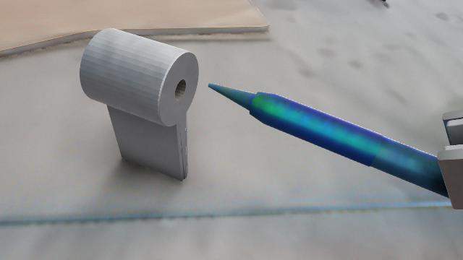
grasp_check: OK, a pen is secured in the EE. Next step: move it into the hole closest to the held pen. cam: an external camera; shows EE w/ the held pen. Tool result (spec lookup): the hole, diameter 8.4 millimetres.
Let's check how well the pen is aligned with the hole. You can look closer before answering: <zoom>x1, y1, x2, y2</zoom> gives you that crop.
<zoom>150, 0, 270, 120</zoom>
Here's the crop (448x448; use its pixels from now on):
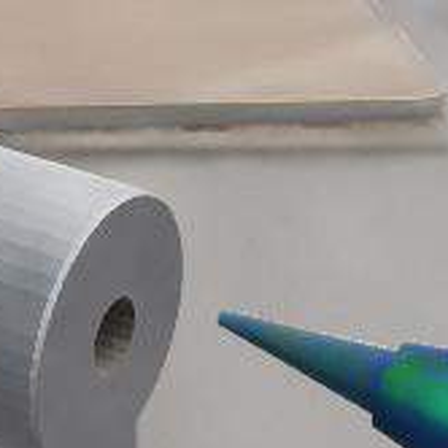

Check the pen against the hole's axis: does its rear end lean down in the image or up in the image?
Down

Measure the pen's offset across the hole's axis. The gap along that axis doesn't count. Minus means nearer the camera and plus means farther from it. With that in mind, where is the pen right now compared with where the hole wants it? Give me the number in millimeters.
-4 mm

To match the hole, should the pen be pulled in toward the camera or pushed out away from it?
Pushed out

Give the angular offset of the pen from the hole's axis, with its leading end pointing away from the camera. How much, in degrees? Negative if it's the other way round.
-2

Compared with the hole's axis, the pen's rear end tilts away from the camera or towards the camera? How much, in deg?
Away, 2 degrees

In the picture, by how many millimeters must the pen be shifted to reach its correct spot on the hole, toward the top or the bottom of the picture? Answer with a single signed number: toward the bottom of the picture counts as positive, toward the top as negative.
+5 mm
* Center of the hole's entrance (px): (114, 336)
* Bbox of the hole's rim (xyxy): [93, 297, 135, 374]
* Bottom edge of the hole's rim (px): (102, 375)
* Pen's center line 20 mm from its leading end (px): (405, 389)
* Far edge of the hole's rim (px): (131, 340)
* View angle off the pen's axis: 71 degrees
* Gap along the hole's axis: 12 mm
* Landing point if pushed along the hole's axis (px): (114, 282)
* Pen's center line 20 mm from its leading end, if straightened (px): (408, 377)
